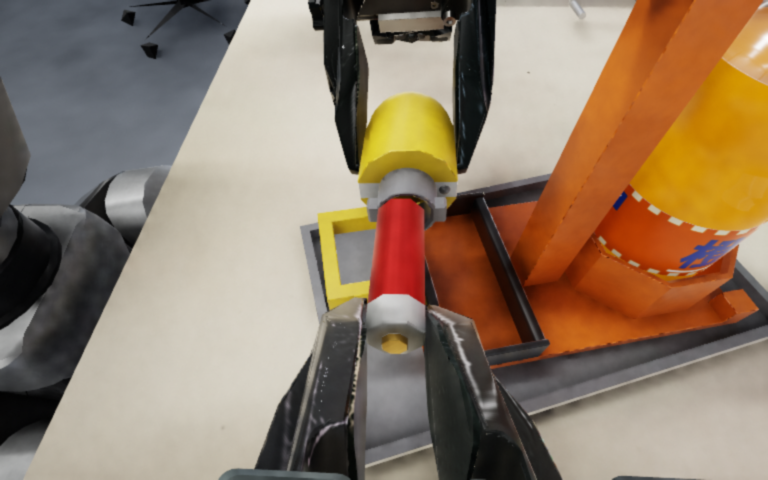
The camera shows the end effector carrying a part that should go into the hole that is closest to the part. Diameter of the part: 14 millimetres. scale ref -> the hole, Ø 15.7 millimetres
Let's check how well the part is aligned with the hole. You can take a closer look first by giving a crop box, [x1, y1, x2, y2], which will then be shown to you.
[220, 110, 510, 400]
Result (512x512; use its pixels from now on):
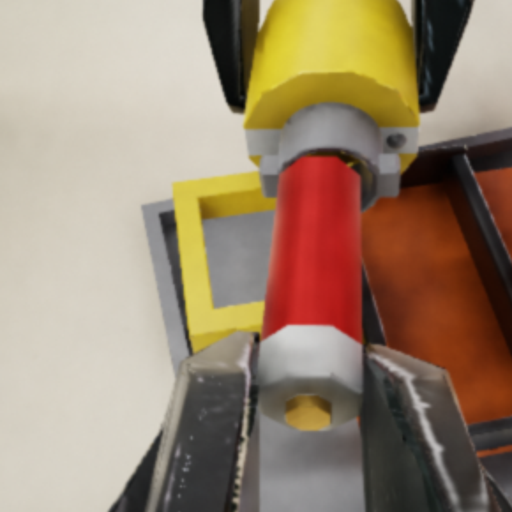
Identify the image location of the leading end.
(319, 184)
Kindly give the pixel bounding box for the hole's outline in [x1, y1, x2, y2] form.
[284, 153, 373, 215]
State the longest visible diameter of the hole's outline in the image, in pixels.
89
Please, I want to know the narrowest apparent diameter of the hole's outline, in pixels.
62
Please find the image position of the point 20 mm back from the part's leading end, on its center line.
(315, 269)
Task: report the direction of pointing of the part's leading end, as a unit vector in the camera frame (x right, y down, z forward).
[0.06, -0.71, 0.70]
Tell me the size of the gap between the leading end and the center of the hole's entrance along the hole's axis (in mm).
5
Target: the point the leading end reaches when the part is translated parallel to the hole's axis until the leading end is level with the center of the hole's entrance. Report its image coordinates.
(320, 166)
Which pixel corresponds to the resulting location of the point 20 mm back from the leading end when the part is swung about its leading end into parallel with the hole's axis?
(315, 276)
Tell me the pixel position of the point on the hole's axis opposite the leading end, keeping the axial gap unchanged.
(328, 204)
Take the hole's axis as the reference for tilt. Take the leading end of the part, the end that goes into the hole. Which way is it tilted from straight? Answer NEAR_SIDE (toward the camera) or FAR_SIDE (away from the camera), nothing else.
FAR_SIDE
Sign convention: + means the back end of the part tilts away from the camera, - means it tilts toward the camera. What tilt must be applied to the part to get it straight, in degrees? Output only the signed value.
+5
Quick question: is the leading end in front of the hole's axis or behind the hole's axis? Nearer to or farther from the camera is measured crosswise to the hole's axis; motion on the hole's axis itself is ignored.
In front
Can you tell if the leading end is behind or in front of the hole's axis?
In front
